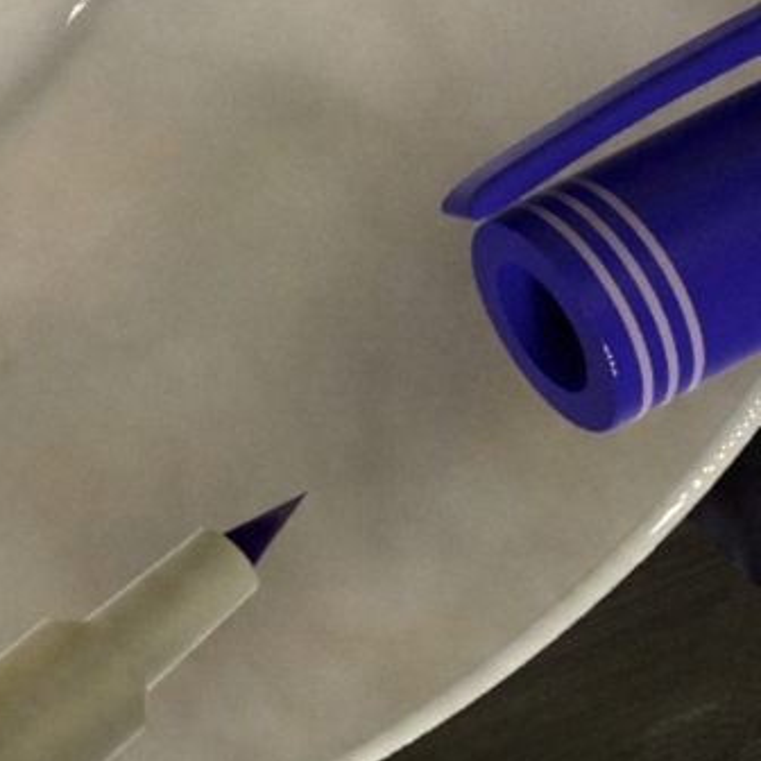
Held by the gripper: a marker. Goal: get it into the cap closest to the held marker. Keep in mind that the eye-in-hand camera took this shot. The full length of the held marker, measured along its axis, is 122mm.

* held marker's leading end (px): (308, 490)
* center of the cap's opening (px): (541, 327)
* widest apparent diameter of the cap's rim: 150 px
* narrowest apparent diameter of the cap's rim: 54 px
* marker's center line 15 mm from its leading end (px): (154, 622)
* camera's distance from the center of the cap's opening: 17.3 cm
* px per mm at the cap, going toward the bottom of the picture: 13.6
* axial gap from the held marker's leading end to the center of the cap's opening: 22.7 mm
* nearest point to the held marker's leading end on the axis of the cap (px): (266, 471)
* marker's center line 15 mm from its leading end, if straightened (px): (118, 590)
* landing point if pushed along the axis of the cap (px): (600, 338)
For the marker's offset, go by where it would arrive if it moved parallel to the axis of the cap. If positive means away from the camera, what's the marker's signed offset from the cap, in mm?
-8.7 mm
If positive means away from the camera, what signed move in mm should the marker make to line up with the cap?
+8.7 mm
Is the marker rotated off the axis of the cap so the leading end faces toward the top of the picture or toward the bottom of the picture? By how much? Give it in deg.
up, 12°
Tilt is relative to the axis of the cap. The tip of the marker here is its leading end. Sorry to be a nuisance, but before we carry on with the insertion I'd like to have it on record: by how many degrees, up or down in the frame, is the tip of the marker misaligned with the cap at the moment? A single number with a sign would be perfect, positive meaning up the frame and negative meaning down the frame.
+12°
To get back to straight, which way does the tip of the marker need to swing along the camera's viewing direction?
Toward the camera
